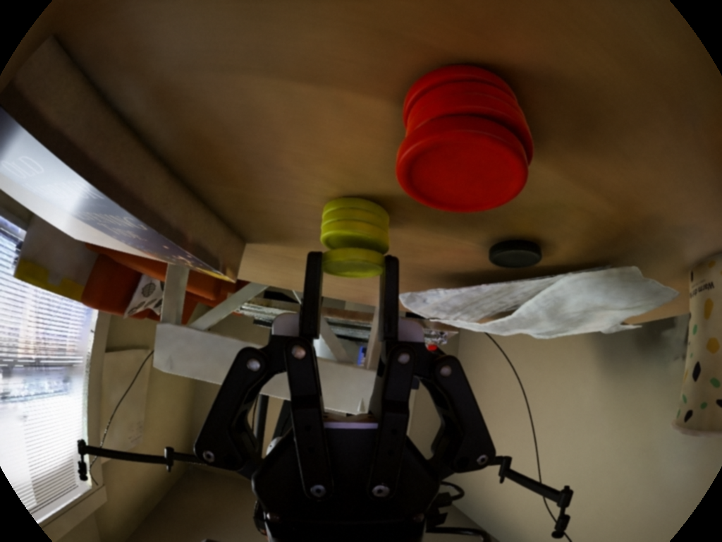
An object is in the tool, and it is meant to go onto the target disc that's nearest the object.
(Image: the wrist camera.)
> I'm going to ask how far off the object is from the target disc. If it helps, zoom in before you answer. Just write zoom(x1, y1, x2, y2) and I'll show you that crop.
zoom(280, 180, 420, 320)
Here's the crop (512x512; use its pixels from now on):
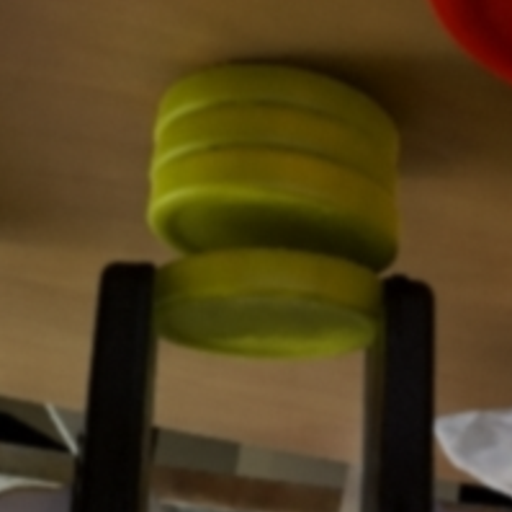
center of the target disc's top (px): (271, 244)
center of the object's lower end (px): (267, 288)
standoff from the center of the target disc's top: 4 mm
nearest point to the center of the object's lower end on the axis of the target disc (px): (266, 273)
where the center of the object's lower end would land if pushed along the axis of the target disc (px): (272, 260)
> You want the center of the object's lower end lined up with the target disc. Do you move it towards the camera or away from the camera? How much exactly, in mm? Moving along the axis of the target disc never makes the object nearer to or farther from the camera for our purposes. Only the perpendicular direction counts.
towards, 6 mm
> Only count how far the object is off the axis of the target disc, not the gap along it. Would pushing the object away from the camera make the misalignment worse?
Yes
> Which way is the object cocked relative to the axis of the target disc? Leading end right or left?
left
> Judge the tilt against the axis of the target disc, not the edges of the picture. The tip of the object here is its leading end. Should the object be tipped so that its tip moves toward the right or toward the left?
Its tip should move toward the right.
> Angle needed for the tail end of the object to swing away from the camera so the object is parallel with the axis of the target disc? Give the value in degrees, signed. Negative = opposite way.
0
